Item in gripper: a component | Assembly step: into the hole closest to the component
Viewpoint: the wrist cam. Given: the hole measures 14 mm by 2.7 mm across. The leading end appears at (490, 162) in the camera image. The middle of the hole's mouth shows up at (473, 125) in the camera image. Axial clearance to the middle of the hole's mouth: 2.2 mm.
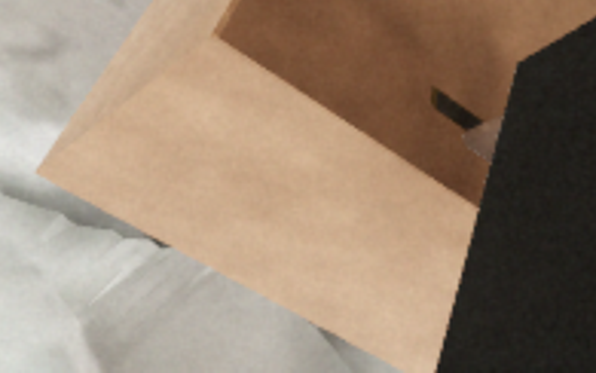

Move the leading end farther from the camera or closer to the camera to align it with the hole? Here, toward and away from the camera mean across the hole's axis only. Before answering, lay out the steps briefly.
Leading end at (490, 162), hole at (473, 125)
Gap along the axis ≈ 2.2 mm
Pushed straight in, it lands at (479, 167)
Its miss has a component of 12.3 px closer to the camera
Scale that way ≈ 5.32 px/mm
Offset = 12.3 / 5.32 = 2.3 mm
=> Farther

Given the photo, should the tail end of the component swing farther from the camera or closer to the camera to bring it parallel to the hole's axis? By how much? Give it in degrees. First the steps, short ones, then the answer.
If it were straight, the component would be seen about 46° from end-on
It's seen about 44° from end-on
Its tail end leans 46 - 44 = 2° closer to the camera, so its leading end points farther from the camera
=> Farther, 2°
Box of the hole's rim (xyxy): [436, 90, 510, 154]
